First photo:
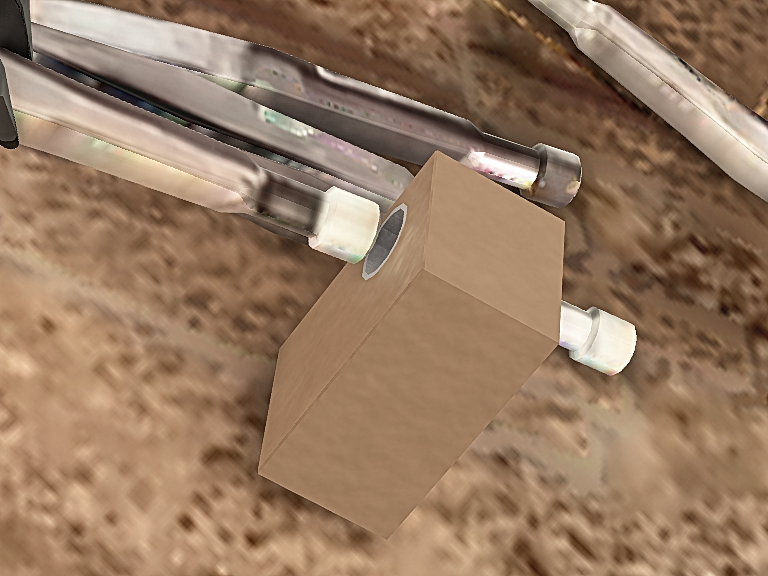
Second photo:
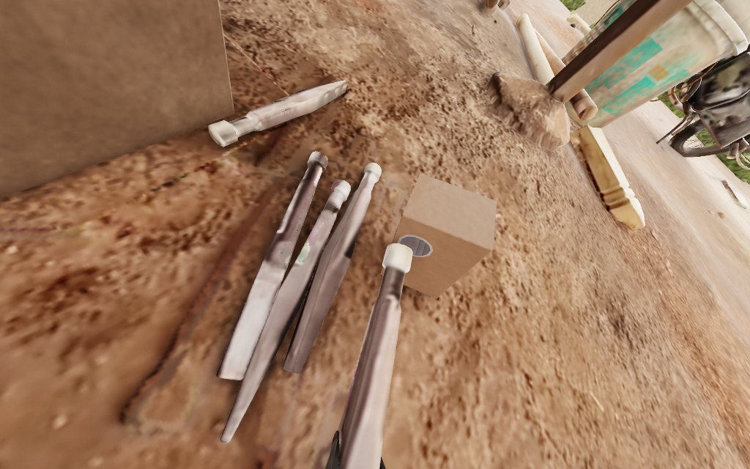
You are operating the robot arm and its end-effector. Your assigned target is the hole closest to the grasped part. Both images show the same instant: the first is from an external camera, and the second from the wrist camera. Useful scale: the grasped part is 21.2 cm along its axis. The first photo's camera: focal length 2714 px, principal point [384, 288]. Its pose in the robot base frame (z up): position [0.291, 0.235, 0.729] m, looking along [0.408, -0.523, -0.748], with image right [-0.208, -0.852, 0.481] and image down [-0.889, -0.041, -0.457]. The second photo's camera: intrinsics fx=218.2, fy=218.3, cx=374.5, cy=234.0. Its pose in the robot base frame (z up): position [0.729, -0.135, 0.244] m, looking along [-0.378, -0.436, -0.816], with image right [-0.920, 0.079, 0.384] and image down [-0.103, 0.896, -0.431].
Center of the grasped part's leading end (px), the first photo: [369, 235]
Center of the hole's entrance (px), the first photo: [384, 241]
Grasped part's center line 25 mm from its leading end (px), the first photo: [296, 207]
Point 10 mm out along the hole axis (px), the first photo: [356, 226]
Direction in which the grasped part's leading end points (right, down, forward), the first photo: [0.88, 0.33, 0.34]
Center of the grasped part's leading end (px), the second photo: [399, 248]
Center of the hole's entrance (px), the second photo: [414, 246]
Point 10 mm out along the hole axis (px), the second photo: [411, 257]
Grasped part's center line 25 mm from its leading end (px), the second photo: [393, 278]
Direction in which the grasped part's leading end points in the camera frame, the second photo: [0.25, -0.82, 0.52]
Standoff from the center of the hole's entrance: 2 mm
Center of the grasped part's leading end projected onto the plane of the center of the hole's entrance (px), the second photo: [400, 246]
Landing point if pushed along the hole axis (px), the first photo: [375, 238]

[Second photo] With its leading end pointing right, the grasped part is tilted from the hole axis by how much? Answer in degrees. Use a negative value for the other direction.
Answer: -8

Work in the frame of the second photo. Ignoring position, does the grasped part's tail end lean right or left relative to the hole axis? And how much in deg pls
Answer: 8 degrees right

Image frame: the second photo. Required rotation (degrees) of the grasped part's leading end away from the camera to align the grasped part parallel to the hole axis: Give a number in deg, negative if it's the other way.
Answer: 4

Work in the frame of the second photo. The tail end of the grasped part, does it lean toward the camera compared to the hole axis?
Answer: No

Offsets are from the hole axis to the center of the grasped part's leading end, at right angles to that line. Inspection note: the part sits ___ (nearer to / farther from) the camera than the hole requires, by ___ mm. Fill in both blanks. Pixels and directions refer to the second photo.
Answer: Farther from, 6 mm

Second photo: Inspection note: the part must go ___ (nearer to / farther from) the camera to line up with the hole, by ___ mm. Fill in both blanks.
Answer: Nearer to, 6 mm

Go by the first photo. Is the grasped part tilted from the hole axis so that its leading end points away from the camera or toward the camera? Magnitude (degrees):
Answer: 5 degrees away

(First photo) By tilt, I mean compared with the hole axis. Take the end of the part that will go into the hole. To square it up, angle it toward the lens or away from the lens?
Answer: Toward the lens
